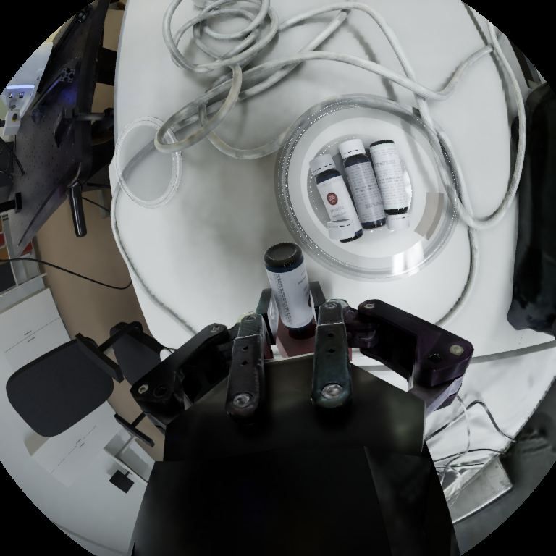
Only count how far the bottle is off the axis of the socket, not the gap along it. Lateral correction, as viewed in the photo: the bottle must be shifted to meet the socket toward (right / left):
Right

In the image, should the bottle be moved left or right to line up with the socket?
Right

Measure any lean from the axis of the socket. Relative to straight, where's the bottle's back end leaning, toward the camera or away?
It's leaning toward the camera.
